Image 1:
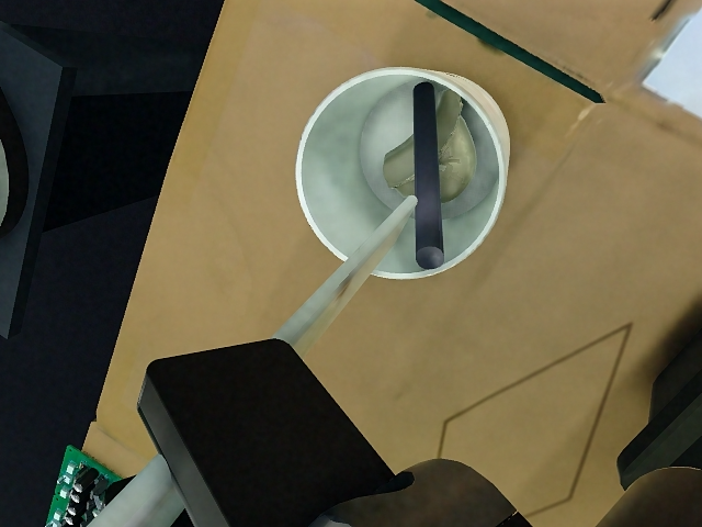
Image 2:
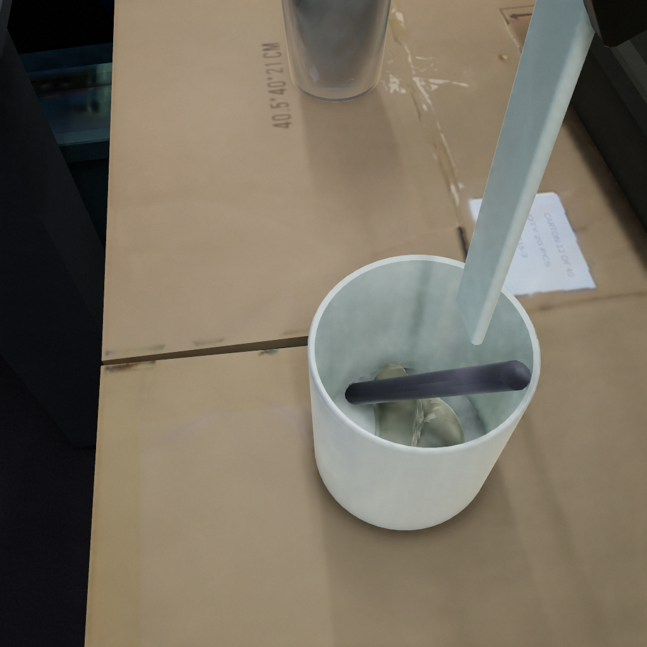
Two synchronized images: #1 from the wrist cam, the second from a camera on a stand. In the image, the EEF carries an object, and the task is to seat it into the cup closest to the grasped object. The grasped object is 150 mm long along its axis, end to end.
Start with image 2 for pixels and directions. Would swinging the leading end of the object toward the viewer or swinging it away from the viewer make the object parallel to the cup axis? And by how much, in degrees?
1 deg toward
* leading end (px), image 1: (400,221)
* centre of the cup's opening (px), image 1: (393,179)
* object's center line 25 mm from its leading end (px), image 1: (382,241)
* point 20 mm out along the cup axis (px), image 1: (381,190)
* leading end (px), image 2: (468,320)
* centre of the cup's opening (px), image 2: (422,344)
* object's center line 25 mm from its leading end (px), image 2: (482,274)
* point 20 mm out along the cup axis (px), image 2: (429,312)
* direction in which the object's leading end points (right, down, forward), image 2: [0.02, 0.54, 0.84]
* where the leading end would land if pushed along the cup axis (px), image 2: (458,353)
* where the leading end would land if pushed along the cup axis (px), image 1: (412,207)
